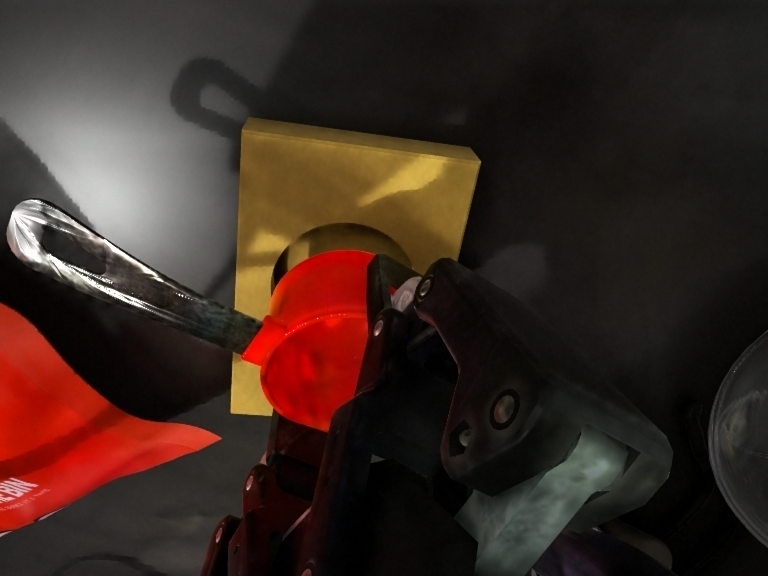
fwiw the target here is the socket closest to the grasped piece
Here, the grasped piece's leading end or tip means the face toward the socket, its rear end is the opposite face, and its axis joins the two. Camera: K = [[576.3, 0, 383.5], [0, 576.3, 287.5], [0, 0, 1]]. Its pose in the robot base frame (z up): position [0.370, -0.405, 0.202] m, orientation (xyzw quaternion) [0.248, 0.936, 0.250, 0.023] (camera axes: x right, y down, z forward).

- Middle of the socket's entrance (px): (344, 290)
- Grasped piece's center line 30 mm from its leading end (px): (348, 369)
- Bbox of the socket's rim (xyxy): [270, 222, 415, 349]
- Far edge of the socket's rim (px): (346, 349)
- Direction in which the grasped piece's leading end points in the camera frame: [-0.09, -0.62, 0.78]
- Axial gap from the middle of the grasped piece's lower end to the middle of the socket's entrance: 11.2 mm
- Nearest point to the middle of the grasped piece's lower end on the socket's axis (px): (344, 305)
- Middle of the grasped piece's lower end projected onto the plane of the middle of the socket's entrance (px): (344, 290)
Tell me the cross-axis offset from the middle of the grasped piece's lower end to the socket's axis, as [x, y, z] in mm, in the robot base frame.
[0.1, -0.2, 0.0]
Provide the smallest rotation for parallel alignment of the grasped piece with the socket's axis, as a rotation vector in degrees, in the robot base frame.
[9, -4, 0]
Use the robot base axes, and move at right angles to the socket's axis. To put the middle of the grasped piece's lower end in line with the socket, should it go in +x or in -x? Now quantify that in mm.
+x, 0.1 mm
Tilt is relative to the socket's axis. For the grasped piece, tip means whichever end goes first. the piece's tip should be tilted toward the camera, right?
no
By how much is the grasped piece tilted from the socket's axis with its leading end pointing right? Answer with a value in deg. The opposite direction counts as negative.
-0.4
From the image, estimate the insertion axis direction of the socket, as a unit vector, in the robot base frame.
[0.00, 0.00, -1.00]
